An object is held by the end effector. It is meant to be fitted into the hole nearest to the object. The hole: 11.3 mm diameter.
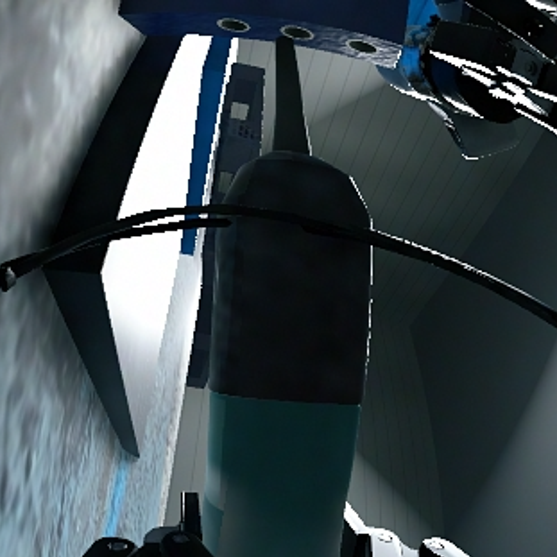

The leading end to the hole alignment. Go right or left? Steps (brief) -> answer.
Leading end at (284, 41), hole at (297, 33)
Gap along the axis ≈ 5.6 mm
Pushed straight in, it lands at (286, 30)
Its miss has a component of 11.1 px left
Scale that way ≈ 2.56 px/mm
Offset = 11.1 / 2.56 = 4.3 mm
So: Right
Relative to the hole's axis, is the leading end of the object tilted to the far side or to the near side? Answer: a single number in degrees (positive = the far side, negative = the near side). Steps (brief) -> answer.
If it were straight, the object would be seen about 66° from end-on
It's seen about 47° from end-on
Its rear end leans 66 - 47 = 19° to the near side, so its leading end points to the far side
So: 19
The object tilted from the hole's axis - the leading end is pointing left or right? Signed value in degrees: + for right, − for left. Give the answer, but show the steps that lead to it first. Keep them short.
Leading end at (284, 41)
50 mm back along its center line: (290, 135)
If it were straight, that would be at (264, 145)
The difference has a component of 23.8 px right
At about 2.68 px/mm, that's 23.8 / 2.68 = 8.9 mm
Its rear end leans asin(8.9 / 50) = 10° that way, so its leading end points left
So: -10
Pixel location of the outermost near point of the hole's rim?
(298, 27)
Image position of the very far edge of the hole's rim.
(296, 37)
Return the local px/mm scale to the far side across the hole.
0.9
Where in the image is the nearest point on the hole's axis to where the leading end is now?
(295, 43)
